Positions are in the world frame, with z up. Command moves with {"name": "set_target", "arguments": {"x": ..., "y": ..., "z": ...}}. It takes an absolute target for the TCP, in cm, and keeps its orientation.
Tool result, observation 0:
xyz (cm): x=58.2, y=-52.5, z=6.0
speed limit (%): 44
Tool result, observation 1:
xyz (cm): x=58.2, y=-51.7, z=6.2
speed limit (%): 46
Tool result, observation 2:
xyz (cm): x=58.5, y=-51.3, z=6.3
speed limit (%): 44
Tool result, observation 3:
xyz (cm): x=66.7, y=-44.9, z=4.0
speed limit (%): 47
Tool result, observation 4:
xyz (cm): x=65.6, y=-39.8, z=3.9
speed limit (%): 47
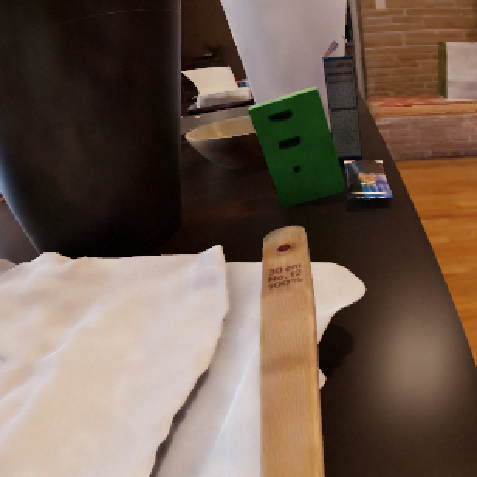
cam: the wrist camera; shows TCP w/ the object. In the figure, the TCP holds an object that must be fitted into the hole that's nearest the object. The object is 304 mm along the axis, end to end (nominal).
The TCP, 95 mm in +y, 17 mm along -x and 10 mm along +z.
{"name": "set_target", "arguments": {"x": 63.9, "y": -30.3, "z": 4.9}}
